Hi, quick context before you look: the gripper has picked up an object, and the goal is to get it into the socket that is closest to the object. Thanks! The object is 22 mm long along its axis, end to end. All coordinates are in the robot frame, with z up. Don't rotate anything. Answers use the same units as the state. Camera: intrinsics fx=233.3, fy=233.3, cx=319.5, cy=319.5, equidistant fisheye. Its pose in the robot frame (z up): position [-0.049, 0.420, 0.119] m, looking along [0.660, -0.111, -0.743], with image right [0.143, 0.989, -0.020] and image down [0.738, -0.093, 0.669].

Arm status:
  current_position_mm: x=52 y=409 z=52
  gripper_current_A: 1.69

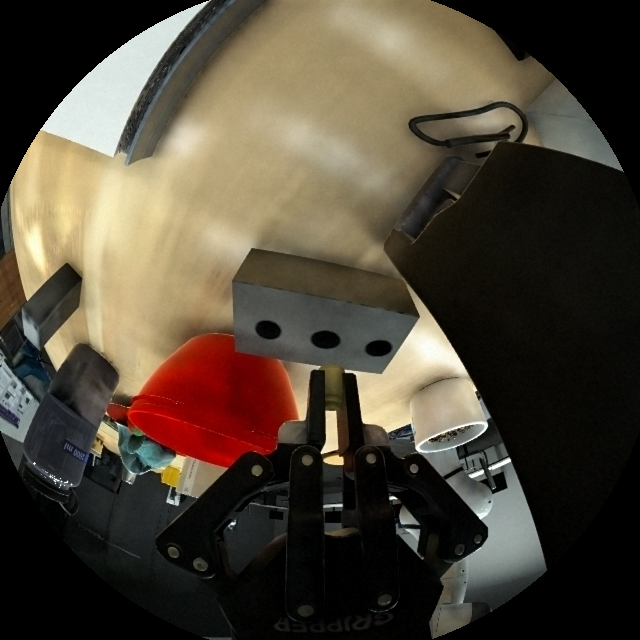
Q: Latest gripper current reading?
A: 1.69 A

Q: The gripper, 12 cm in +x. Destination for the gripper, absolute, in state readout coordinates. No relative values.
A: x=172 y=409 z=52
